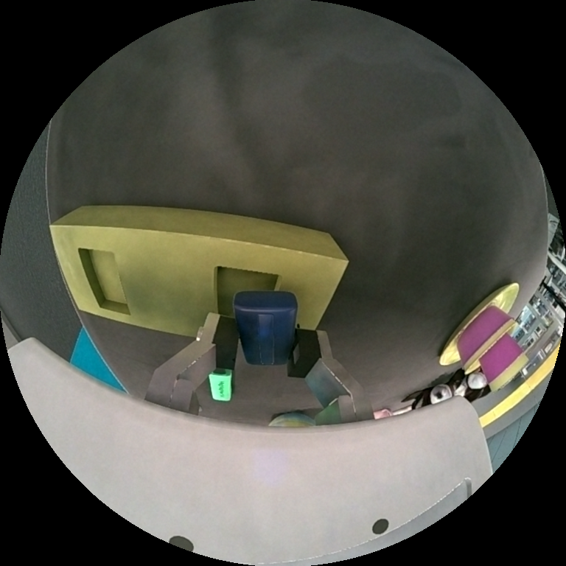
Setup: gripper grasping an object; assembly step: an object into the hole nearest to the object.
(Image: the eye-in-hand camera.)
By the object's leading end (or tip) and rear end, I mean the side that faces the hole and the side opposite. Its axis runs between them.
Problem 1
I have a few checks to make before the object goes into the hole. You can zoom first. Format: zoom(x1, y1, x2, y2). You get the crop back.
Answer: zoom(150, 170, 370, 390)
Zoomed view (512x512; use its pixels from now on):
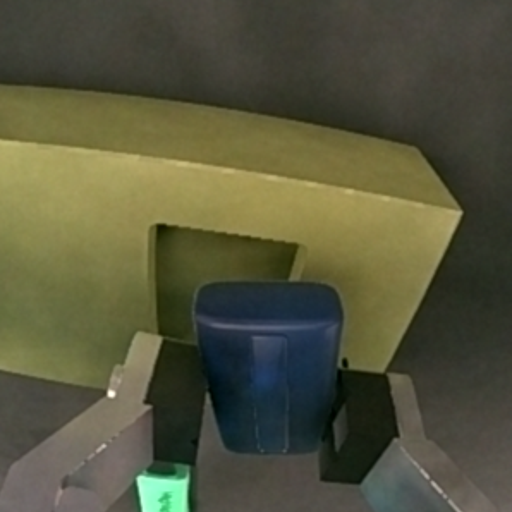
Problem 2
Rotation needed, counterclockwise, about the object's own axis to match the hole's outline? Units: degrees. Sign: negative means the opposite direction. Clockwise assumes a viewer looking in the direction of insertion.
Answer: -12
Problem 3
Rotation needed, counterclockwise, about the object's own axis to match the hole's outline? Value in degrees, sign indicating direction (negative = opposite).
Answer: -12
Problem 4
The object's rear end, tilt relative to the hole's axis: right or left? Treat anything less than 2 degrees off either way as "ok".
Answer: Left
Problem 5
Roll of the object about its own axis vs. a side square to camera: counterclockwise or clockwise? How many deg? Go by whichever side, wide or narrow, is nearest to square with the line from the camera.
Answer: 3 degrees counterclockwise
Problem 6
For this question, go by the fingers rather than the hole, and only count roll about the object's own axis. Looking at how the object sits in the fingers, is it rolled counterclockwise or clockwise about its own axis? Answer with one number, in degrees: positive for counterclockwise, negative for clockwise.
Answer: 13
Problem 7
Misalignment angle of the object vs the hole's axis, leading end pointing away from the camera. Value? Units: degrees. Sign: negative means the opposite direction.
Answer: 4
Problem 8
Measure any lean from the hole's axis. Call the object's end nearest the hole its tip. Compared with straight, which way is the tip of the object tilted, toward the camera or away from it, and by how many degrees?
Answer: Away from the camera, 4°
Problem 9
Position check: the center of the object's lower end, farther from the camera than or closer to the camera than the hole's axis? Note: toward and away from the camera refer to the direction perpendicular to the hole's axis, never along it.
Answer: Farther
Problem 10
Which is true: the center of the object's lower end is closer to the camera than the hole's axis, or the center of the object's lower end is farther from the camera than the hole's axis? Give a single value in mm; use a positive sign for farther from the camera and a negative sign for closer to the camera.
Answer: 3.7
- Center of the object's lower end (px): (269, 354)
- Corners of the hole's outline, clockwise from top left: (148, 221), (309, 245), (268, 389), (147, 375)
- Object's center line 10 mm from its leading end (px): (268, 391)
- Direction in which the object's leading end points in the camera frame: [-0.03, -0.54, 0.84]
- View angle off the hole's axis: 44 degrees
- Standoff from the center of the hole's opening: 5.6 mm
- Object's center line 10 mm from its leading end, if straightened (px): (271, 393)
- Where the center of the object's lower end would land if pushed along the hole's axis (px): (269, 334)
